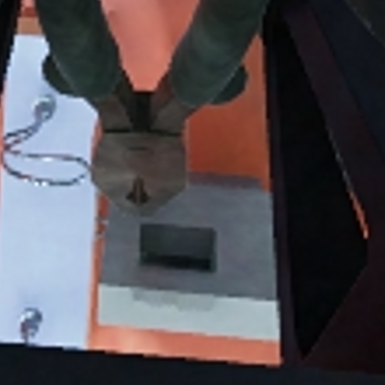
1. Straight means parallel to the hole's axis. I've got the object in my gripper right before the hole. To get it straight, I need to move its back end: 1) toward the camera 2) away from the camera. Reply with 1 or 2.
2
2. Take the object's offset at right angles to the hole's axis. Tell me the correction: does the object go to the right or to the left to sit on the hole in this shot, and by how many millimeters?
To the right, 13 millimeters
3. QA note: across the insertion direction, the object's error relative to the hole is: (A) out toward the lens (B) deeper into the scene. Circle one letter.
B
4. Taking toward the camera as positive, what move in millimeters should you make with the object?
2 mm
